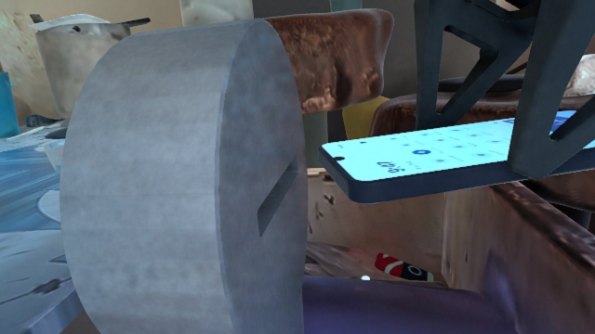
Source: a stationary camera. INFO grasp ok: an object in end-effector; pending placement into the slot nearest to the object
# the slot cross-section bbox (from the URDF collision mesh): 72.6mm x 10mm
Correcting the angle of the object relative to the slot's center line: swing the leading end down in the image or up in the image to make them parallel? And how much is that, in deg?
7° up
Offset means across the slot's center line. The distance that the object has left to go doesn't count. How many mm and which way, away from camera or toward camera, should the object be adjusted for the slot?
14 mm toward the camera.
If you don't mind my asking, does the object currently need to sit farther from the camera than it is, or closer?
closer
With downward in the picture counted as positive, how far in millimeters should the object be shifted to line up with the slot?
+7 mm
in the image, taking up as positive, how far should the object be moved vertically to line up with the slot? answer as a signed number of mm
-7 mm
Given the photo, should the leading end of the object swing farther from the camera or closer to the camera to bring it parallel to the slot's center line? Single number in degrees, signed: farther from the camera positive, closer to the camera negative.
17
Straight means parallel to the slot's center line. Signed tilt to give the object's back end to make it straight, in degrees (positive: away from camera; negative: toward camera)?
-17°
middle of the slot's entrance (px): (282,187)
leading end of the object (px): (330,169)
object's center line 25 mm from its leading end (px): (383,161)
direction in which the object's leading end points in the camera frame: [-0.98, 0.14, -0.11]
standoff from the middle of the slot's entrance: 19 mm
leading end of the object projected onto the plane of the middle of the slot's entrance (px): (289,170)
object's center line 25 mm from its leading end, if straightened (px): (387,167)
